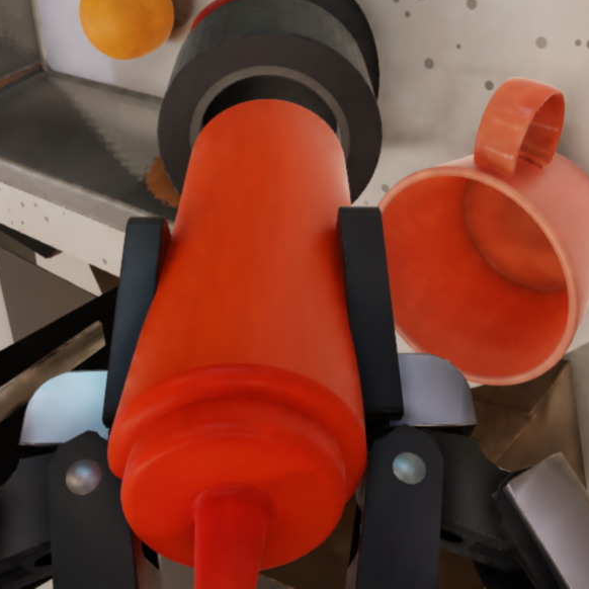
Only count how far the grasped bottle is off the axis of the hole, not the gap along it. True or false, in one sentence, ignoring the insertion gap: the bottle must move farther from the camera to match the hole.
True, it must move farther from the camera.
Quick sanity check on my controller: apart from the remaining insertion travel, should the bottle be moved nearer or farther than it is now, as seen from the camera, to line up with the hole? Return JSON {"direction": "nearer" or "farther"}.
{"direction": "farther"}
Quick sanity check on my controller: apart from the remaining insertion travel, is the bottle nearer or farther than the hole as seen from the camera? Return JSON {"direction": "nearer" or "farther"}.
{"direction": "nearer"}
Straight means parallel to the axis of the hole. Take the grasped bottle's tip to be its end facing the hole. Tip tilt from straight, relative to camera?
4° toward the camera.
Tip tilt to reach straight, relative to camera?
4° away from the camera.
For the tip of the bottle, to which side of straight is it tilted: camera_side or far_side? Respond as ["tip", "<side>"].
["tip", "camera_side"]
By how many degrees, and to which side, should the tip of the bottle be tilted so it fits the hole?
2° to the right
